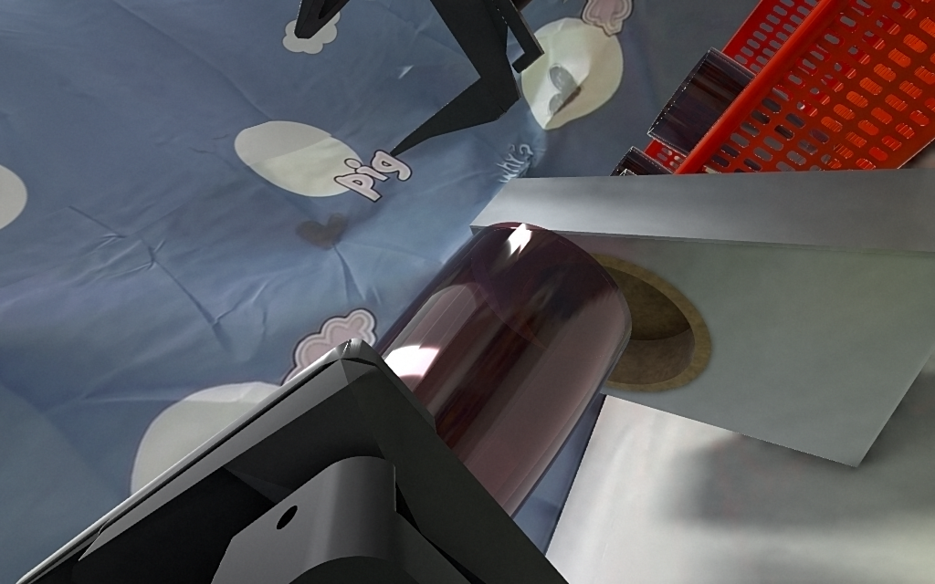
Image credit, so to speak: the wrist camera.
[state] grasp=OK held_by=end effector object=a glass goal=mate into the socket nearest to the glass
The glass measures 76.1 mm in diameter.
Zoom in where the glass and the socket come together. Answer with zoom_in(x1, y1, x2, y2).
zoom_in(250, 30, 800, 580)
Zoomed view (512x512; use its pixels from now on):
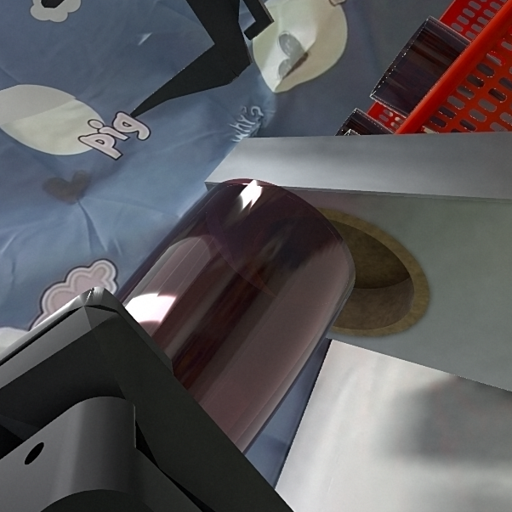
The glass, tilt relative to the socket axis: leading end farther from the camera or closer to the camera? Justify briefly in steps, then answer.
If it were straight, the glass would be seen about 52° from end-on
It's seen about 55° from end-on
Its tail end leans 55 - 52 = 3° farther from the camera, so its leading end points closer to the camera
Answer: Closer
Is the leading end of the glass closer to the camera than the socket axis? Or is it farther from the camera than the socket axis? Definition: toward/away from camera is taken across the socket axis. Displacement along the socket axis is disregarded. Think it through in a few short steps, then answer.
Leading end at (270, 249), socket at (324, 278)
Gap along the axis ≈ 13.2 mm
Pushed straight in, it lands at (281, 230)
Its miss has a component of 23.9 px closer to the camera
Scale that way ≈ 1.34 px/mm
Offset = 23.9 / 1.34 = 17.8 mm
Answer: Closer
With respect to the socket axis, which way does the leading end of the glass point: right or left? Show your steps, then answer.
Leading end at (270, 249)
50 mm back along its center line: (205, 334)
If it were straight, that would be at (216, 339)
The difference has a component of 12.4 px left
At about 2.64 px/mm, that's 12.4 / 2.64 = 4.7 mm
Its tail end leans asin(4.7 / 50) = 5° that way, so its leading end points right
Answer: Right
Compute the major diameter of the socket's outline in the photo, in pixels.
170 px
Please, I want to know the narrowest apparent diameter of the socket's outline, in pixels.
100 px
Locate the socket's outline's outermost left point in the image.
(253, 243)
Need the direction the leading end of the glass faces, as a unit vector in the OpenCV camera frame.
[0.59, -0.64, 0.49]
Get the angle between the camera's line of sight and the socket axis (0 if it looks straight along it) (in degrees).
52°
